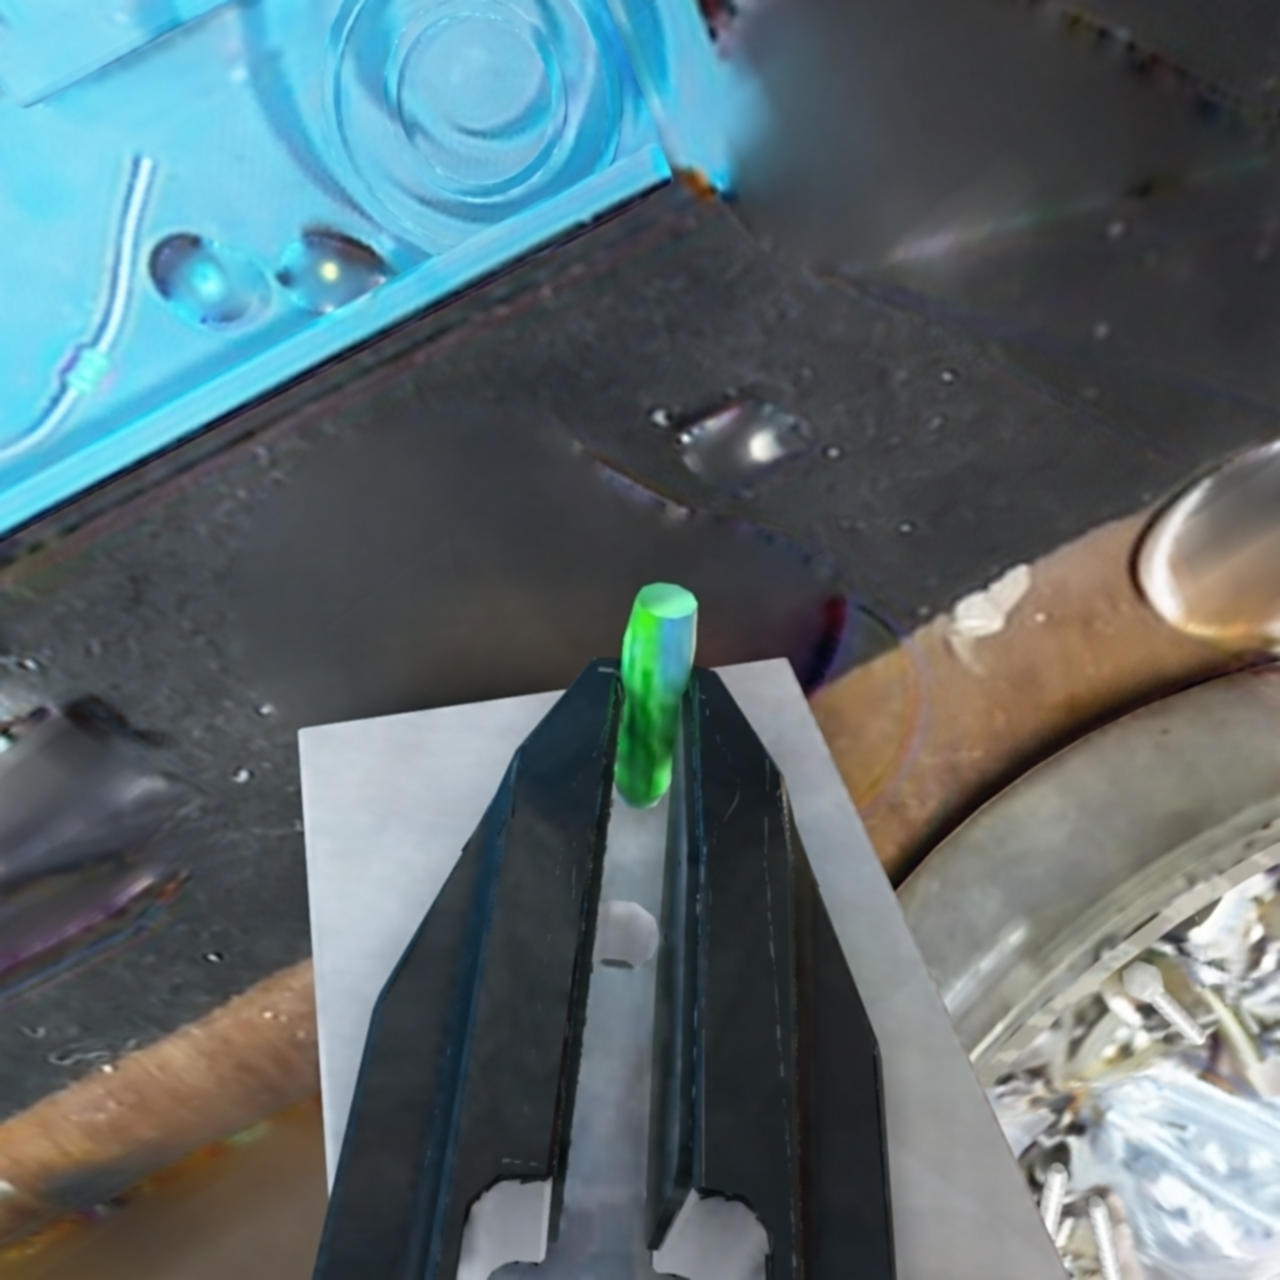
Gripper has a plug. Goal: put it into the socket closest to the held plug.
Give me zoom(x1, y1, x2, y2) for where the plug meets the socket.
zoom(370, 490, 990, 1110)
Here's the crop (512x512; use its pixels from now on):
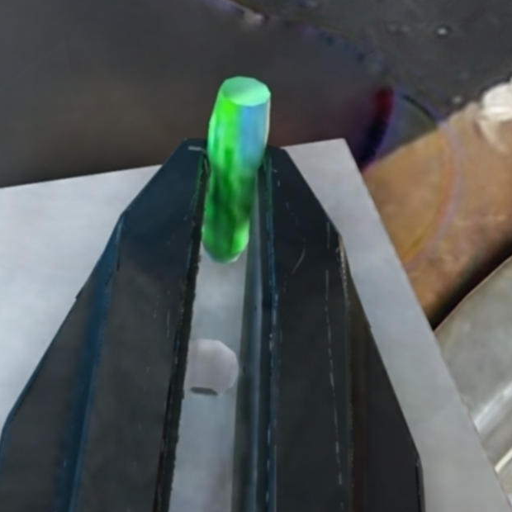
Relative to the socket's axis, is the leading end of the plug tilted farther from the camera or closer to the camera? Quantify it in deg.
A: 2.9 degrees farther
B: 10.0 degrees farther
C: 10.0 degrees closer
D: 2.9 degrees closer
C
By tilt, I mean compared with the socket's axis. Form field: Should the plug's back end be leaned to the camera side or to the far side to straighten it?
The back end should be leaned 10.0° to the camera side.
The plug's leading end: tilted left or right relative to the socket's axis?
Left
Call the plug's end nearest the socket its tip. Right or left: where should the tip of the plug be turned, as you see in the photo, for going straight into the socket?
right
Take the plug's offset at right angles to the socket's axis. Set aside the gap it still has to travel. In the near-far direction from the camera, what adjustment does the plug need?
Move it nearer the camera.
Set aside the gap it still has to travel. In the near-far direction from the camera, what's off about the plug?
It's too far from the camera.
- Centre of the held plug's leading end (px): (221, 250)
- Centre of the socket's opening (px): (207, 366)
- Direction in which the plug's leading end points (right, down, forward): [-0.12, 0.79, 0.60]
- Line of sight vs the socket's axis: 27.9 degrees
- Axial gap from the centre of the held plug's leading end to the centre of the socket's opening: 2.3 cm
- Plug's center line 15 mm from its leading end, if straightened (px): (230, 180)
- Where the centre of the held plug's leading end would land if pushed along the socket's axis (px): (209, 337)
